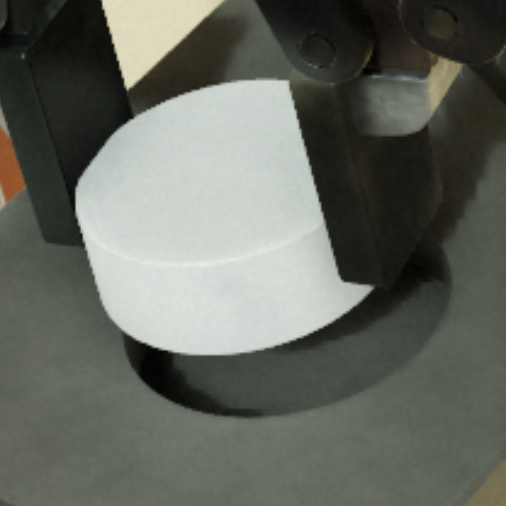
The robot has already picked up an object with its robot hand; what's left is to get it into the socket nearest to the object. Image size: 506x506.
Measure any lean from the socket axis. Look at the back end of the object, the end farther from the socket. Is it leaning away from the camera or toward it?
Away

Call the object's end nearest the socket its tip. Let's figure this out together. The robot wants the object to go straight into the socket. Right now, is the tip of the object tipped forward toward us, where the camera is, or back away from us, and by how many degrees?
Forward toward us, 2 degrees.

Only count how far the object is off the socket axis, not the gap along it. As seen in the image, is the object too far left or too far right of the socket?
Too far left

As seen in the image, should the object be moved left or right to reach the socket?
Right

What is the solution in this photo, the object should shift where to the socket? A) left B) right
B

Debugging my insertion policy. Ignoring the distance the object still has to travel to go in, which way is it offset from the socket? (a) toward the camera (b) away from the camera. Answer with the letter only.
b

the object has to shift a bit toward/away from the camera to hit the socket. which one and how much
toward, 10.4 mm
